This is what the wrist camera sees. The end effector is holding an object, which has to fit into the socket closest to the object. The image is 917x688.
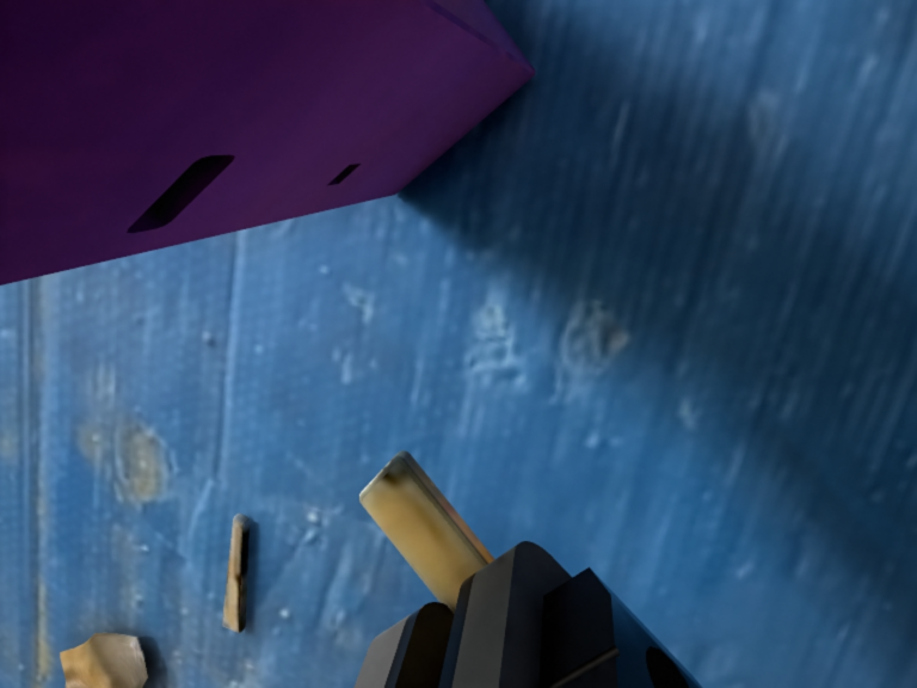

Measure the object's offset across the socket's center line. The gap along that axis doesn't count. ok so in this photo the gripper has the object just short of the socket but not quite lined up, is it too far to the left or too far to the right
too far to the left
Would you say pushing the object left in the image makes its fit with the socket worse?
Yes
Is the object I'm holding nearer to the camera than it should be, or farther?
It's farther than it should be.
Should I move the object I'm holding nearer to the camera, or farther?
I should move it nearer.
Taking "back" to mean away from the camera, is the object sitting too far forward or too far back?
too far back
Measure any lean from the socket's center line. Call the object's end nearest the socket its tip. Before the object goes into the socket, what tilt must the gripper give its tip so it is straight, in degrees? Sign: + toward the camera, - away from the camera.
+5°
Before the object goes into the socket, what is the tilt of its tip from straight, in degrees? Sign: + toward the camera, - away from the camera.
-5°
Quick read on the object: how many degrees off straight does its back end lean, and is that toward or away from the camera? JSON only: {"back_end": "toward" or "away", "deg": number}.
{"back_end": "toward", "deg": 5}
